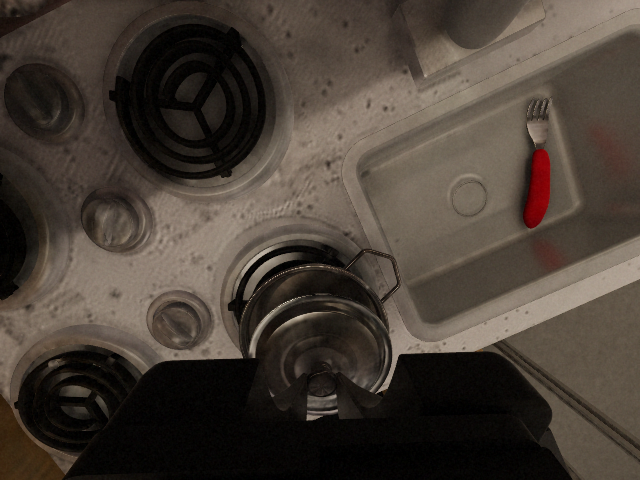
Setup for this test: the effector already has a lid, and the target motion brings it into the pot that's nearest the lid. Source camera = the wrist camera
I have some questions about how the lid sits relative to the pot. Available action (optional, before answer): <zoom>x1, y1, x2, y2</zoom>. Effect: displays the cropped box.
<zoom>130, 160, 450, 480</zoom>
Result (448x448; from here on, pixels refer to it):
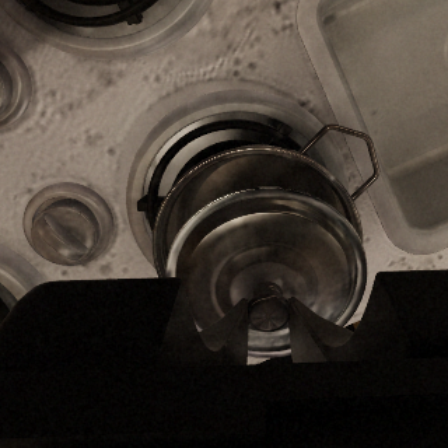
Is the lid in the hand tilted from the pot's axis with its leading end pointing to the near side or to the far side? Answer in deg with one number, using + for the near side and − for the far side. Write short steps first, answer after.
If it were straight, the lid would be seen about 35° from end-on
It's seen about 41° from end-on
Its back end leans 41 - 35 = 6° to the far side, so its leading end points to the near side
Answer: +6
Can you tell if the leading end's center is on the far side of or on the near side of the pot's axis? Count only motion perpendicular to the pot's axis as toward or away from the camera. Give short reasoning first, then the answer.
Leading end at (267, 277), pot at (258, 248)
Gap along the axis ≈ 7.4 mm
Pushed straight in, it lands at (266, 267)
Its miss has a component of 18.6 px to the far side
Scale that way ≈ 1.93 px/mm
Offset = 18.6 / 1.93 = 9.6 mm
Answer: far side
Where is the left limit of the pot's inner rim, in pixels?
(156, 251)
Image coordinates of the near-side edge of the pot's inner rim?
(256, 150)
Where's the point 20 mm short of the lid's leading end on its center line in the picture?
(268, 313)
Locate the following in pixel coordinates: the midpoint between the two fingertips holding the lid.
(266, 306)
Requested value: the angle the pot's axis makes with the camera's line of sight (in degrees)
31°
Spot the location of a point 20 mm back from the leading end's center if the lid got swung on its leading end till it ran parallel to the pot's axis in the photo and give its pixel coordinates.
(268, 309)
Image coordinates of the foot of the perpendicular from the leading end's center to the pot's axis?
(258, 258)
